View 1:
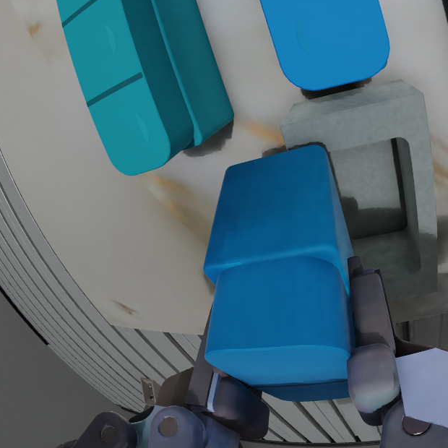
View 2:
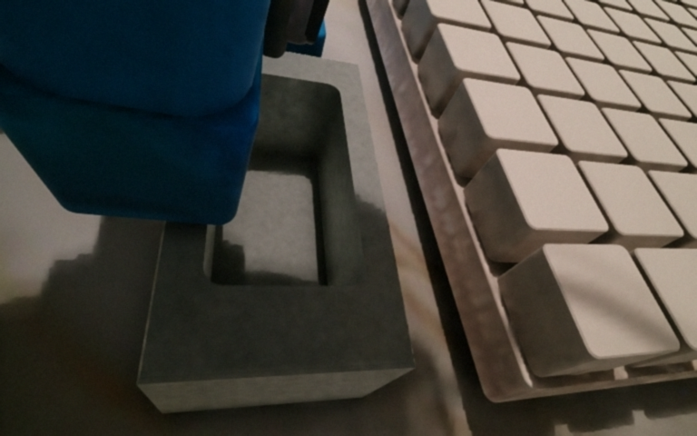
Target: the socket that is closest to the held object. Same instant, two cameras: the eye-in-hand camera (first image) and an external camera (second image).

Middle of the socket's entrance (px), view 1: [375, 222]
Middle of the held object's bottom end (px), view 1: [299, 225]
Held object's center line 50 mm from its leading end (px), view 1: [303, 361]
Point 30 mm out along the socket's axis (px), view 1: [384, 276]
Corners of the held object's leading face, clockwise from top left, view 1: [221, 167], [323, 141], [356, 265], [284, 278]
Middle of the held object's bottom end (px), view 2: [171, 85]
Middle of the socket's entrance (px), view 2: [286, 162]
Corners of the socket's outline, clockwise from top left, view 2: [223, 67], [339, 85], [367, 285], [201, 284]
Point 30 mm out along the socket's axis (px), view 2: [308, 58]
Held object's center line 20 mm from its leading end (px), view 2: [166, 17]
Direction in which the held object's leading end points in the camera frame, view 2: [-0.35, 0.32, 0.88]
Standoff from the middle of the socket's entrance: 10 mm
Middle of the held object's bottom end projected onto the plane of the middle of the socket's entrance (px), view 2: [175, 117]
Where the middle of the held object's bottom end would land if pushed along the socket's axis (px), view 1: [302, 211]
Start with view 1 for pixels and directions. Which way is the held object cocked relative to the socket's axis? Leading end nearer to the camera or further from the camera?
Nearer
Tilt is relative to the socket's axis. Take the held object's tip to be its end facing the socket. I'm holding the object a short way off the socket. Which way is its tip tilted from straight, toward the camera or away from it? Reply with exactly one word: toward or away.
toward
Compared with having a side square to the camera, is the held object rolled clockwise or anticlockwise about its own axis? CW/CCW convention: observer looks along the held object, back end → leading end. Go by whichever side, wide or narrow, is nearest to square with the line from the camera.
Anticlockwise
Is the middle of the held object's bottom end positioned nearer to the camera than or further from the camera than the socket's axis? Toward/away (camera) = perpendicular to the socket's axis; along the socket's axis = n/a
Nearer
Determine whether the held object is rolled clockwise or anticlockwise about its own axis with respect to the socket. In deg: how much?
Clockwise, 1°
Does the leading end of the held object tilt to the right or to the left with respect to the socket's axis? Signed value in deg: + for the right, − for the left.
-7
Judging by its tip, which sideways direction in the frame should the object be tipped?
Right
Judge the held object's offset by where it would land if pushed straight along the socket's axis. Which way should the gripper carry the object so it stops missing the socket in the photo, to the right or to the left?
It should carry it to the right.
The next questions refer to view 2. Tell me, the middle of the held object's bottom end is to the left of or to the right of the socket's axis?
Left
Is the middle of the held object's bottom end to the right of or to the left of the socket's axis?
Left
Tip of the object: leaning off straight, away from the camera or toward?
Away
